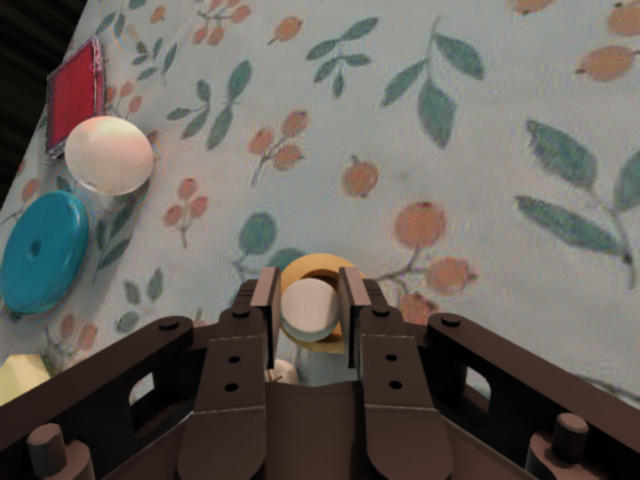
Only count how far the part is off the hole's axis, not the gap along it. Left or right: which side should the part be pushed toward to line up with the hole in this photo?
right
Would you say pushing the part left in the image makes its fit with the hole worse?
Yes
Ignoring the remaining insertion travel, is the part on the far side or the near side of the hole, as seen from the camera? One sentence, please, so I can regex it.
It is on the near side.
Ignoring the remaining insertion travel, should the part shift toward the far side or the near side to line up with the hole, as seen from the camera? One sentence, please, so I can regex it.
It should shift toward the far side.
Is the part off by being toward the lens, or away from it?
Toward the lens, 12.5 mm.
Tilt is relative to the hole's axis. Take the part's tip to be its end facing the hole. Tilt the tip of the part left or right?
Left
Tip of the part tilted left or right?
Right
